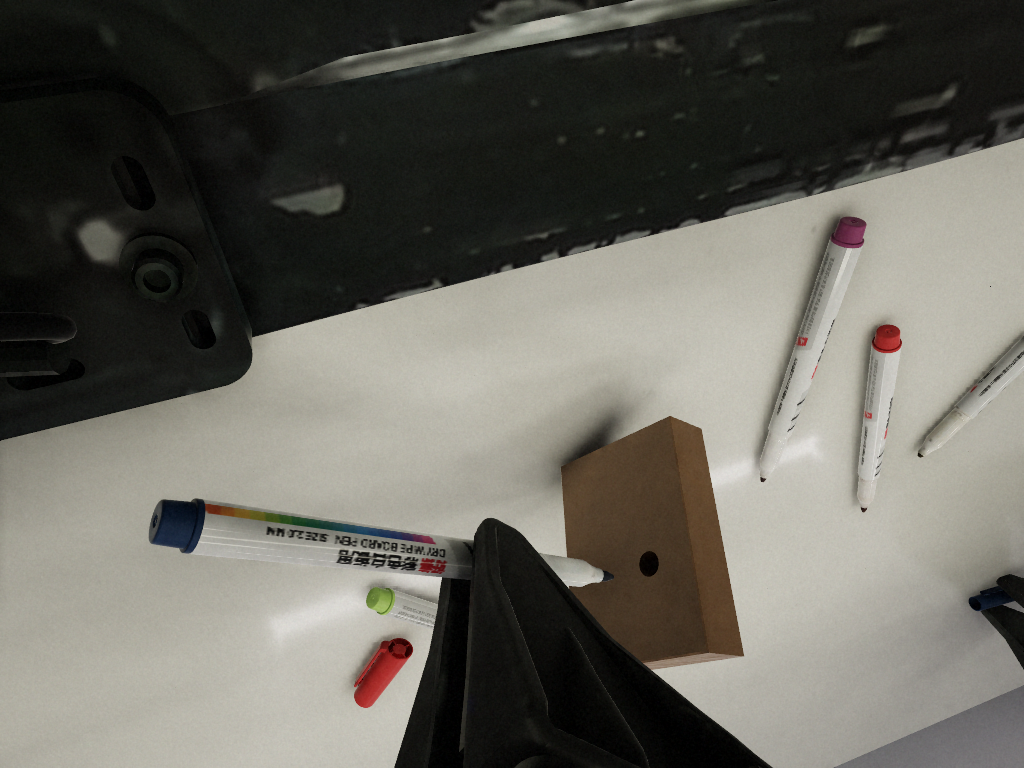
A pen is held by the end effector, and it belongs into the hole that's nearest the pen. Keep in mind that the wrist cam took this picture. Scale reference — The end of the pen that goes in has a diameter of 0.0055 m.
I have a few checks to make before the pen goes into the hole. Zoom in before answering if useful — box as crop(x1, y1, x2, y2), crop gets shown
crop(510, 500, 680, 670)
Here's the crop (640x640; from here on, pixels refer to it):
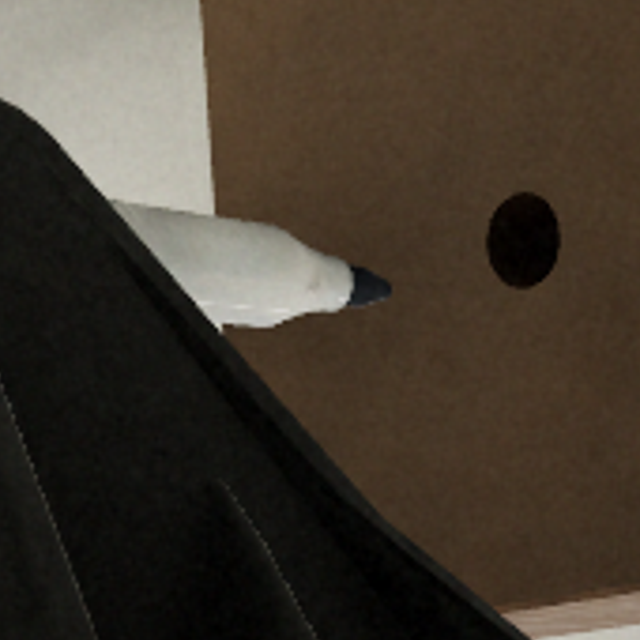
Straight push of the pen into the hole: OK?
Not yet. Swing the pen's rear end 2° toward the top of the picture and 3° to the far side, pivoting on its leading end. Move the pen 6 mm toward the top of the picture and 1 mm to the near side. Then slide it straight in.
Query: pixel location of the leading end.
(388, 290)
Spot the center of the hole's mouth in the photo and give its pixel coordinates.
(522, 240)
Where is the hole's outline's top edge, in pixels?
(529, 192)
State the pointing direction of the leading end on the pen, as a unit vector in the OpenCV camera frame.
[0.76, 0.26, 0.60]
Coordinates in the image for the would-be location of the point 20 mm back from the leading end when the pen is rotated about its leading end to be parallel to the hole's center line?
(216, 258)
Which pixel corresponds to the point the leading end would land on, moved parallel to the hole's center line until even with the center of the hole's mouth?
(500, 310)
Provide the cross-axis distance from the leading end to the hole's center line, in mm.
6 mm
